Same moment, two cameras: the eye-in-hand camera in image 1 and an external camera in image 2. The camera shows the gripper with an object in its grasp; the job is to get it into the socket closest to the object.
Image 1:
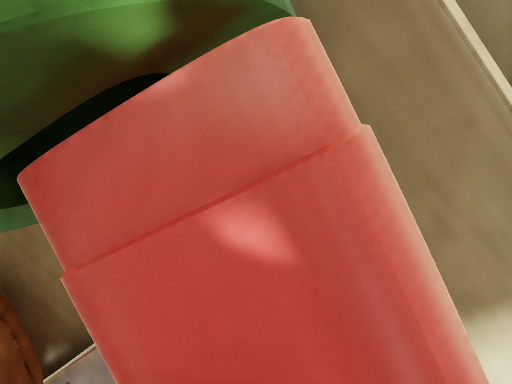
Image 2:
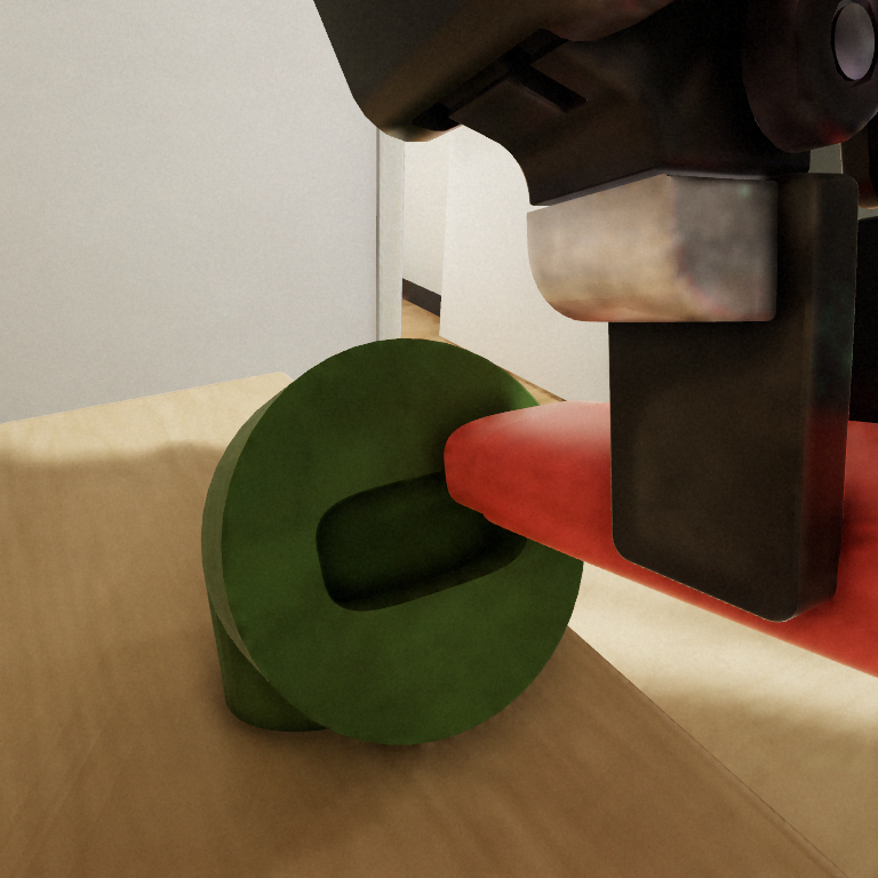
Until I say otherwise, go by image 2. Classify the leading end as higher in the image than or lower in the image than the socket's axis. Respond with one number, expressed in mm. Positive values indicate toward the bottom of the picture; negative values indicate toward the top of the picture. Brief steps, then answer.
Leading end at (529, 451), socket at (430, 533)
Gap along the axis ≈ 5.3 mm
Pushed straight in, it lands at (515, 453)
Its miss has a component of 73.9 px toward the top of the picture
Scale that way ≈ 4.92 px/mm
Offset = 73.9 / 4.92 = 15.0 mm
Final answer: -15.0
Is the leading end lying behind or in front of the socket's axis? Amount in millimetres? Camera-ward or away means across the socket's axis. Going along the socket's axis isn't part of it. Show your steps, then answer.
Image 2: leading end at (529, 451), socket at (430, 533)
Image 1: leading end at (154, 100), socket at (74, 150)
Let g be the gap along the axis, d the offset away from image 2's camera, and s the offset downward in image 2
s ≈ -15.0 mm
In image 2 it looks 19.4 mm out along the axis: 0.45 g + 0.89 d + 0.12 s = 19.4
In image 1 it looks -2.6 mm out along the axis: 0.95 g - 0.16 d + 0.28 s = -2.6
Solving: g = 5.2 mm, d = 21.2 mm
Final answer: Behind, 21.2 mm
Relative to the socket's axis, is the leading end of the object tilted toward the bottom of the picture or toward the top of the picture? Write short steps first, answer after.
Leading end at (529, 451)
50 mm back along its center line: (747, 500)
If it were straight, that would be at (747, 416)
The difference has a component of 83.1 px toward the bottom of the picture
At about 7.45 px/mm, that's 83.1 / 7.45 = 11.2 mm
Its tail end leans asin(11.2 / 50) = 13° that way, so its leading end points toward the top of the picture
Final answer: Up
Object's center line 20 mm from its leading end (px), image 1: (230, 250)
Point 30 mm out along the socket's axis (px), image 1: (144, 336)
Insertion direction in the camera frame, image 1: [-0.39, -0.91, 0.16]
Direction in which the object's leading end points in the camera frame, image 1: [-0.45, -0.89, -0.06]
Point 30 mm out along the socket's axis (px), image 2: (518, 538)
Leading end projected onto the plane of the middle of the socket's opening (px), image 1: (138, 61)
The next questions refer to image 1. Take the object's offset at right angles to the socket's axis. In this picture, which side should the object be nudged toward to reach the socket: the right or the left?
It should be nudged toward the left.
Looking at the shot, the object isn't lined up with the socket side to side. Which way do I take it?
Left
